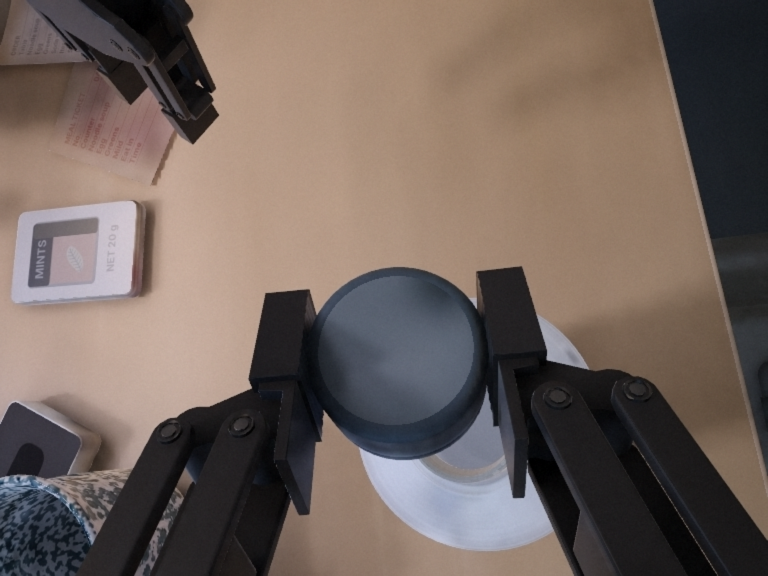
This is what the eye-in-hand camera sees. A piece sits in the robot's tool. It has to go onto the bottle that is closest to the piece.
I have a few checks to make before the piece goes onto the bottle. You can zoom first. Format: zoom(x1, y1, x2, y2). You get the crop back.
zoom(250, 160, 600, 510)
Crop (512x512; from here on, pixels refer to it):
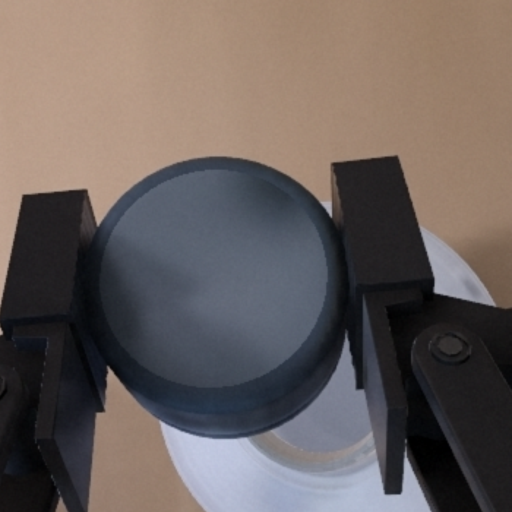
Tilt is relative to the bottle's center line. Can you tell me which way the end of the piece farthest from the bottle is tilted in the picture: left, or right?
Right
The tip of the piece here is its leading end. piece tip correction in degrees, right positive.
5
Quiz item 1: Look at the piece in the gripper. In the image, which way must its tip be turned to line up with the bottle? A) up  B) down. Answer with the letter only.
A
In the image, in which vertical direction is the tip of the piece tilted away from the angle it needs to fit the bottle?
Down
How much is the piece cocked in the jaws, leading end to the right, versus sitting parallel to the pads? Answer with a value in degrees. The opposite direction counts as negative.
0
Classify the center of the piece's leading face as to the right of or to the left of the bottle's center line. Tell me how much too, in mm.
9 mm left
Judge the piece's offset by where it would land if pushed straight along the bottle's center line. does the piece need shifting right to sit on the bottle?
yes
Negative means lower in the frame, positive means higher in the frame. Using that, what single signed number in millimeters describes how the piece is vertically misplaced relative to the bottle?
+9 mm
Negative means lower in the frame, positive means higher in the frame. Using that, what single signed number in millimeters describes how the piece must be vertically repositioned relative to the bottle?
-9 mm
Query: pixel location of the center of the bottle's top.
[310, 383]
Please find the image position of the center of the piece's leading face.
[225, 317]
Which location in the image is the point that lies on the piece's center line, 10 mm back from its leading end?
[218, 293]
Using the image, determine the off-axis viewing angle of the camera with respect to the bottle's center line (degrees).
5
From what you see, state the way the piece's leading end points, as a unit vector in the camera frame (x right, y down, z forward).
[0.12, 0.41, 0.90]
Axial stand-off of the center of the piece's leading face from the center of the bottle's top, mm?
Hard to tell from nearly end-on: probably 10 to 24 mm. A side view would settle it.
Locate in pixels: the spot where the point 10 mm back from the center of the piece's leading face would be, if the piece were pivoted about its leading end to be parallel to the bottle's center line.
[210, 312]
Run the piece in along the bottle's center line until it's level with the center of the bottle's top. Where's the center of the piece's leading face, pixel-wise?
[246, 322]
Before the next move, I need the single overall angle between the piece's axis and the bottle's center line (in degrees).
14
